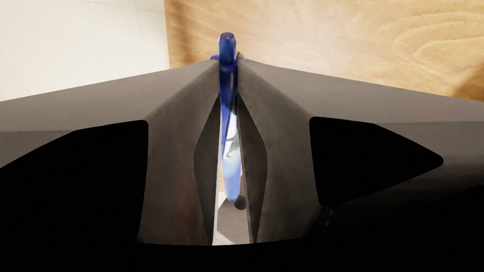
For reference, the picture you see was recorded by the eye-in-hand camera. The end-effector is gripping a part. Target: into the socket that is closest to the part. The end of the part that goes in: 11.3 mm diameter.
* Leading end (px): [232, 201]
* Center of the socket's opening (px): [240, 202]
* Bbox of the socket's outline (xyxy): [233, 195, 248, 210]
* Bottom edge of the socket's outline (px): [240, 210]
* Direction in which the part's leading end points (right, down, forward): [-0.02, 0.58, 0.81]
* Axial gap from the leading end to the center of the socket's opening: 1 mm
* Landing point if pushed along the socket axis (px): [232, 201]
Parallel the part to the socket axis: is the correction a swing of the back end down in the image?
No
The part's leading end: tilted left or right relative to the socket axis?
Right
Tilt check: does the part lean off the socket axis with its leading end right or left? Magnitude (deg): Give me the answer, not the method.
14.8° right
